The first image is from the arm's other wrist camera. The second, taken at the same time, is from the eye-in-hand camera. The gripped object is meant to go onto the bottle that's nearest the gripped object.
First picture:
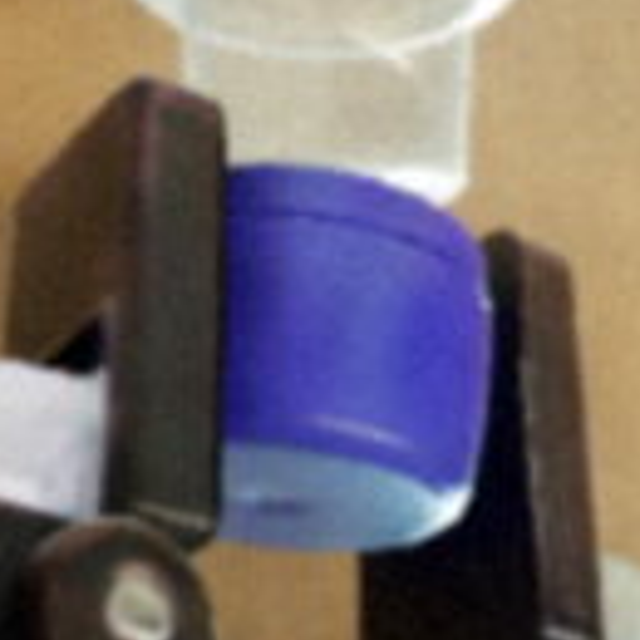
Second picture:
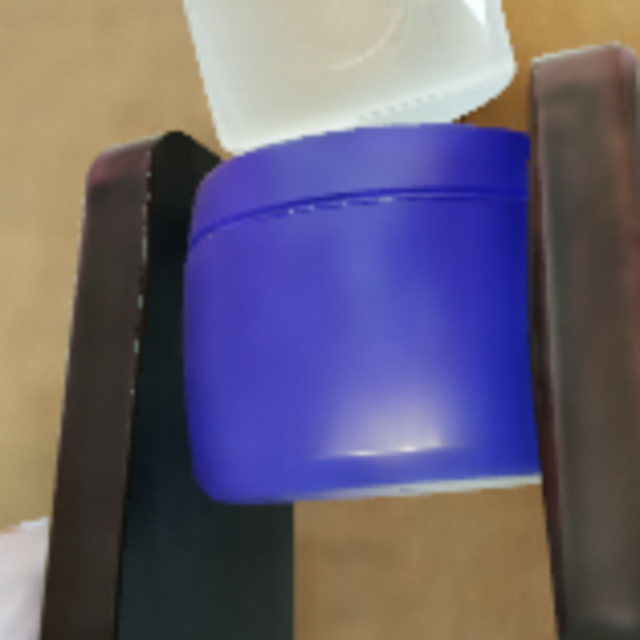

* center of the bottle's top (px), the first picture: [324, 179]
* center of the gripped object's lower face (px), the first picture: [307, 245]
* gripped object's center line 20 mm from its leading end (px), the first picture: [275, 478]
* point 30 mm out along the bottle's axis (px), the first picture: [319, 548]
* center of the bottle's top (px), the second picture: [368, 106]
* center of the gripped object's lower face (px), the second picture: [387, 178]
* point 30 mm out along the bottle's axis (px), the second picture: [473, 527]
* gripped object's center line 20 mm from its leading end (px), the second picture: [407, 462]
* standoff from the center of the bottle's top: 5 mm
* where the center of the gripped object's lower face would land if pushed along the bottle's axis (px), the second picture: [370, 113]
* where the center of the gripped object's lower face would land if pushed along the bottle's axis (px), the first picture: [308, 183]

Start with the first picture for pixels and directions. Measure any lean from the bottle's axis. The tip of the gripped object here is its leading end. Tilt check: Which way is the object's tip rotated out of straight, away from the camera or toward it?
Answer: The tip is rotated 8° away from the camera.

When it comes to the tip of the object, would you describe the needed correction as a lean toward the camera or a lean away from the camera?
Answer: Toward

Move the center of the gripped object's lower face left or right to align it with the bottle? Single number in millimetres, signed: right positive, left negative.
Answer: 1

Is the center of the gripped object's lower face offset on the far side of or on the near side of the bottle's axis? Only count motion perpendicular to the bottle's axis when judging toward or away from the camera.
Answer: far side

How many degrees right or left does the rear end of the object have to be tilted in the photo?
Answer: 6° right.

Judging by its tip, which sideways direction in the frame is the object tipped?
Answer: Right
